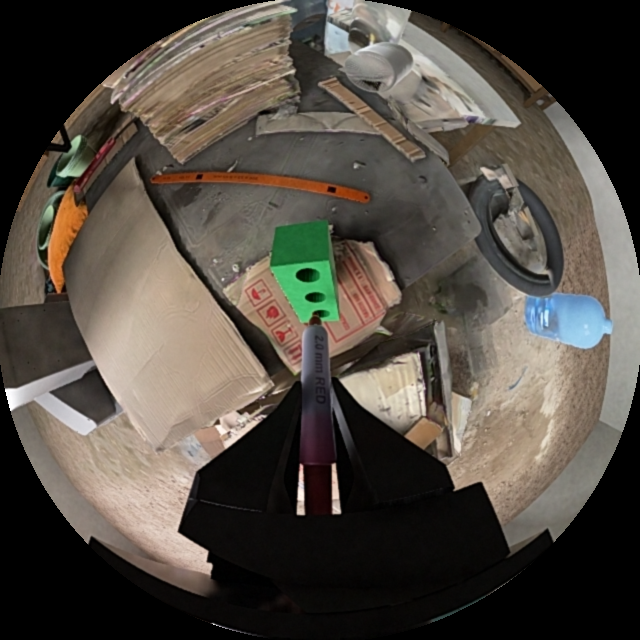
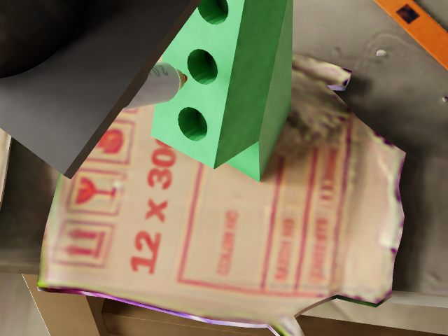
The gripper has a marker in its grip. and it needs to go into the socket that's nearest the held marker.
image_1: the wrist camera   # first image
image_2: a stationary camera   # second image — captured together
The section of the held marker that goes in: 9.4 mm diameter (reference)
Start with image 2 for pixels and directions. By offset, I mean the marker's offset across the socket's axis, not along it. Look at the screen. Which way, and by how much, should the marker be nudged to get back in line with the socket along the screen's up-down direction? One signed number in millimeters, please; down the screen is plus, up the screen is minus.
-0.8 mm
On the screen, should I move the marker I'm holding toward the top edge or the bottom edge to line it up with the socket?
top
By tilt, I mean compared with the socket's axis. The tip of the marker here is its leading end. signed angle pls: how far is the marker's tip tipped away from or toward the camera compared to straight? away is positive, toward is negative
+15°
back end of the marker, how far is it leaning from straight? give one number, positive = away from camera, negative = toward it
-15°
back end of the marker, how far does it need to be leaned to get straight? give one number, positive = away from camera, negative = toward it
+15°
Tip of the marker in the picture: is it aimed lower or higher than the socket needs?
lower
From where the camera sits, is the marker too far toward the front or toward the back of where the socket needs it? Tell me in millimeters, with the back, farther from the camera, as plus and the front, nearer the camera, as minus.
+1.8 mm
